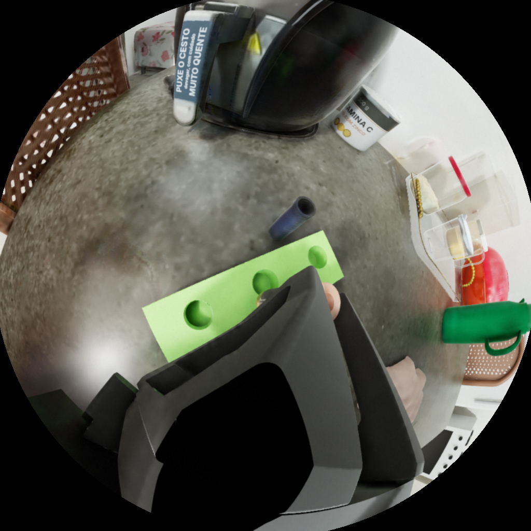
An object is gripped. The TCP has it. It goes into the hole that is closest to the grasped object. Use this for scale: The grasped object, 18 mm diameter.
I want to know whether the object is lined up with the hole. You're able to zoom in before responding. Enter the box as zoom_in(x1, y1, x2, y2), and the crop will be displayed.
zoom_in(200, 260, 300, 360)
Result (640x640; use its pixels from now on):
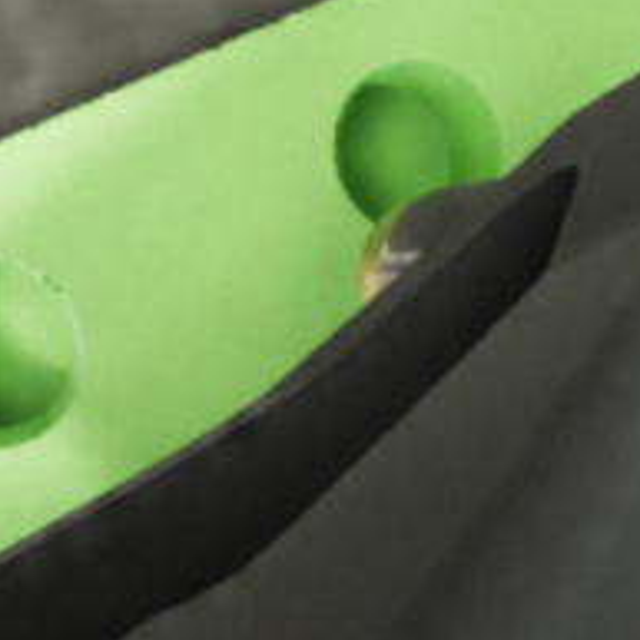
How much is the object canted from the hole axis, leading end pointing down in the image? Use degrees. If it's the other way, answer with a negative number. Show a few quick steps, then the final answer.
Leading end at (431, 276)
10 mm back along its center line: (473, 277)
If it were straight, that would be at (467, 276)
The difference has a component of 2.3 px down in the image
At about 10.45 px/mm, that's 2.3 / 10.45 = 0.2 mm
Its tail end leans asin(0.2 / 10) = 1° that way, so its leading end points up in the image
Answer: -1
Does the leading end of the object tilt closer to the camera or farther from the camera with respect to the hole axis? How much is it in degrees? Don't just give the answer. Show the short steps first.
Leading end at (431, 276)
10 mm back along its center line: (473, 277)
If it were straight, that would be at (467, 276)
The difference has a component of 5.9 px farther from the camera
At about 9.81 px/mm, that's 5.9 / 9.81 = 0.6 mm
Its tail end leans asin(0.6 / 10) = 3° that way, so its leading end points closer to the camera
Answer: 3 degrees closer
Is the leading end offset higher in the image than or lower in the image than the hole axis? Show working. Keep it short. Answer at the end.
Leading end at (431, 276), hole at (419, 148)
Gap along the axis ≈ 8.3 mm
Pushed straight in, it lands at (405, 276)
Its miss has a component of 124.2 px down in the image
Scale that way ≈ 9.09 px/mm
Offset = 124.2 / 9.09 = 13.7 mm
Answer: lower
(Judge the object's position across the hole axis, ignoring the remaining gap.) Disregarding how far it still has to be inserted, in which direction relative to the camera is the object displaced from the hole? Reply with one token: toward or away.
toward
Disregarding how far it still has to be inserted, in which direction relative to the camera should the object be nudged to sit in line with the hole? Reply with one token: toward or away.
away
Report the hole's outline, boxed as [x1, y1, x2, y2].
[333, 61, 500, 237]
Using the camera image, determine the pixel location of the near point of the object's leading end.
(357, 290)
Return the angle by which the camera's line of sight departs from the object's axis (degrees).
24
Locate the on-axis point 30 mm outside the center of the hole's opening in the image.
(533, 113)
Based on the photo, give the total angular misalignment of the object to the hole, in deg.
4
